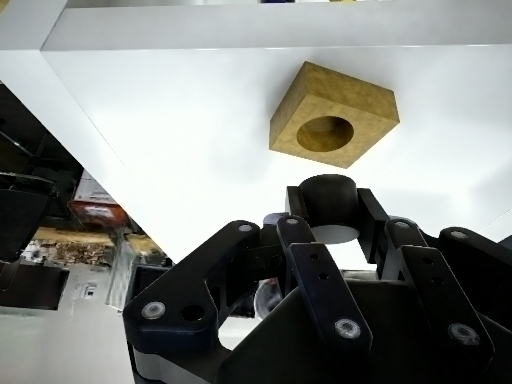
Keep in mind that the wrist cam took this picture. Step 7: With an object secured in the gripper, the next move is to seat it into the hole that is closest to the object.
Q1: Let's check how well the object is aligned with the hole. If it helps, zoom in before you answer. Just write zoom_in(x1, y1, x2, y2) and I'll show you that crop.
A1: zoom_in(230, 60, 440, 270)
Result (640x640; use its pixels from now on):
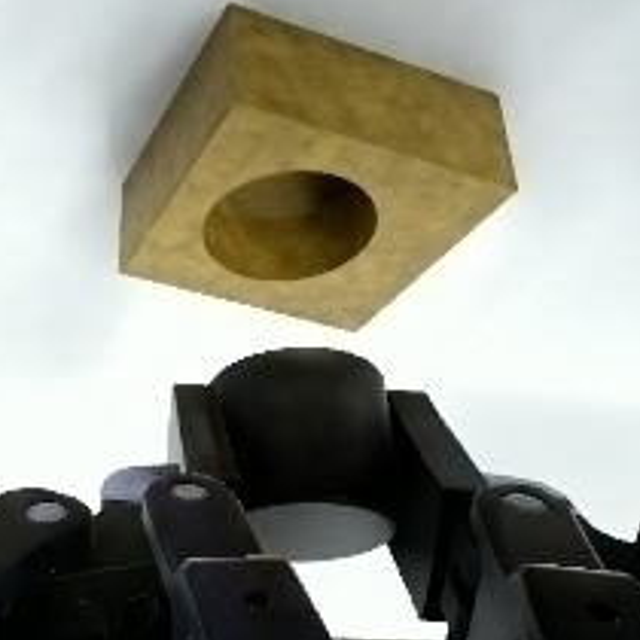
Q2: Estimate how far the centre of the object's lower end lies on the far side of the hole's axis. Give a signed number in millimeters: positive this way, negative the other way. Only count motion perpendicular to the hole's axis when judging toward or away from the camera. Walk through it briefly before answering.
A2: Leading end at (293, 390), hole at (288, 230)
Gap along the axis ≈ 30.9 mm
Pushed straight in, it lands at (284, 246)
Its miss has a component of 16.0 px further from the camera
Scale that way ≈ 3.36 px/mm
Offset = 16.0 / 3.36 = 4.8 mm
So: 4.8
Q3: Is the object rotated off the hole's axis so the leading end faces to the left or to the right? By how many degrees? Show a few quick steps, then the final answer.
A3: Leading end at (293, 390)
20 mm back along its center line: (300, 498)
If it were straight, that would be at (300, 497)
The difference has a component of 0.1 px to the right
At about 6.3 px/mm, that's 0.1 / 6.3 = 0.0 mm
Its tail end leans asin(0.0 / 20) = 0° that way
So: 0°
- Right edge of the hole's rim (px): (378, 221)
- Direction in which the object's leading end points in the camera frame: [0.05, -0.89, 0.46]
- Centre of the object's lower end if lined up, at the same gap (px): (297, 376)
